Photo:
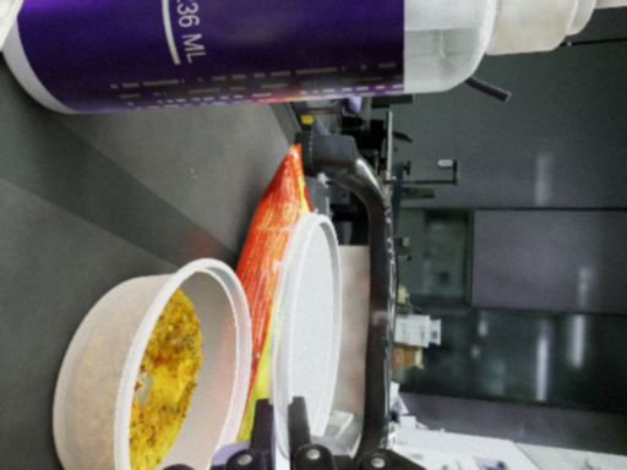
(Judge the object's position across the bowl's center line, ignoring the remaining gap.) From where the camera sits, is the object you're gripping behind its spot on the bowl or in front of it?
Behind
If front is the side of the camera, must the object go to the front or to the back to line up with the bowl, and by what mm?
To the front, 23 mm.
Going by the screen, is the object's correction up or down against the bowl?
The correction is down on the screen.
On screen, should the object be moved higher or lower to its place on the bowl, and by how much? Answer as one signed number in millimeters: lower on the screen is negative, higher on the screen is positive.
-30 mm
